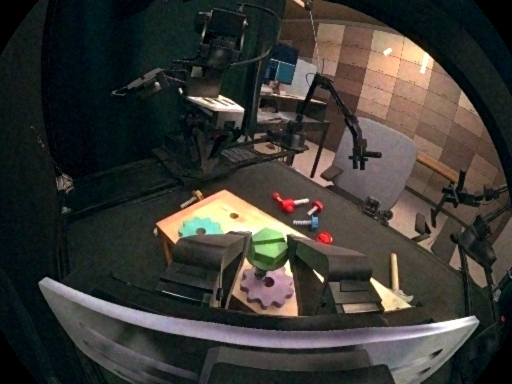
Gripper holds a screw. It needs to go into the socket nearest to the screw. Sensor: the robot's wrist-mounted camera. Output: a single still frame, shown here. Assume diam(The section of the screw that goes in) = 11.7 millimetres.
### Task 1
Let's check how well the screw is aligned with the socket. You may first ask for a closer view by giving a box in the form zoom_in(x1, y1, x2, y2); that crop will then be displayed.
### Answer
zoom_in(200, 220, 300, 320)
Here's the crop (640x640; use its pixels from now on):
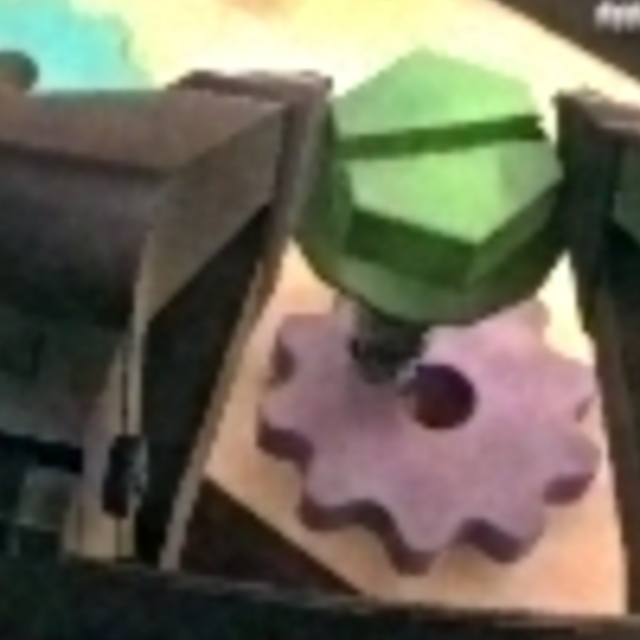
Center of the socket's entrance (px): (437, 395)
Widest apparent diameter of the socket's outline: 80 px
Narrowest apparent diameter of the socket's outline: 65 px
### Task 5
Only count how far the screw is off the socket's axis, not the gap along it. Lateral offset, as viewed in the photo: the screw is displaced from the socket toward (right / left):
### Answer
Left
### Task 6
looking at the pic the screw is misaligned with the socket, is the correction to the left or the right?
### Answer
to the right
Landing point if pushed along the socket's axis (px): (377, 367)
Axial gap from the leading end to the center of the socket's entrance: 4 mm
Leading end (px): (381, 354)
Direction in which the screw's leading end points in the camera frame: [-0.10, 0.75, 0.66]
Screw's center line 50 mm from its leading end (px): (431, 176)
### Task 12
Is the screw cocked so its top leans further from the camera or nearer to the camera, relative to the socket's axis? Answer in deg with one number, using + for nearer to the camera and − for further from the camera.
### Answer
10
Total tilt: 10°
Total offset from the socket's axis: 10 mm
